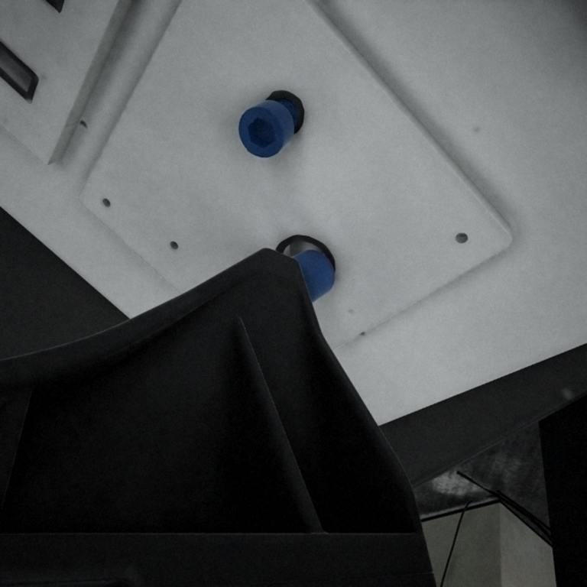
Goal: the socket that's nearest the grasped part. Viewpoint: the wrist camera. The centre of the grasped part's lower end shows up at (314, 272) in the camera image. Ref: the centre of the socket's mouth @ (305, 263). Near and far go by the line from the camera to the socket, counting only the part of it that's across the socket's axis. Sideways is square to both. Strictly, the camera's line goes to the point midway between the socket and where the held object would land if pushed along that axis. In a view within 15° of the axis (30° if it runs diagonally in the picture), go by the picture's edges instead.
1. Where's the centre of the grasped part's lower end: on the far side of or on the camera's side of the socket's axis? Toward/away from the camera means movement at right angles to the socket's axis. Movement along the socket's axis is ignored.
Camera's side

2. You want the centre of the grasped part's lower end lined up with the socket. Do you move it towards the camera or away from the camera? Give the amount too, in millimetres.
2.5 mm away

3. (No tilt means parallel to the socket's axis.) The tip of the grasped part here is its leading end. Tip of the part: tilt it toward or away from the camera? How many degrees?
Toward, 6°

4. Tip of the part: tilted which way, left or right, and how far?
17° to the right

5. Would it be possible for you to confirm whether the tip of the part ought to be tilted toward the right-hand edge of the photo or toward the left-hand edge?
It ought to be tilted toward the left-hand edge.

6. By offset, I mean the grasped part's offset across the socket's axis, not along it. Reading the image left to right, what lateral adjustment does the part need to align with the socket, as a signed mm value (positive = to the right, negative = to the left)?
-4.3 mm

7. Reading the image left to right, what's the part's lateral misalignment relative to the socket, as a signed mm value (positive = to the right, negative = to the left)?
+4.3 mm
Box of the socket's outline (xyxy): [281, 241, 329, 284]
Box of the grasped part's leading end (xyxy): [293, 249, 335, 295]
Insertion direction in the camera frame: [0.33, -0.55, 0.76]
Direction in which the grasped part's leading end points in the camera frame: [0.53, -0.32, 0.79]
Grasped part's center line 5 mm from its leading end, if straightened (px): (309, 280)
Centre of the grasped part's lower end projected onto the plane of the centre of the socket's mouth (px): (318, 264)
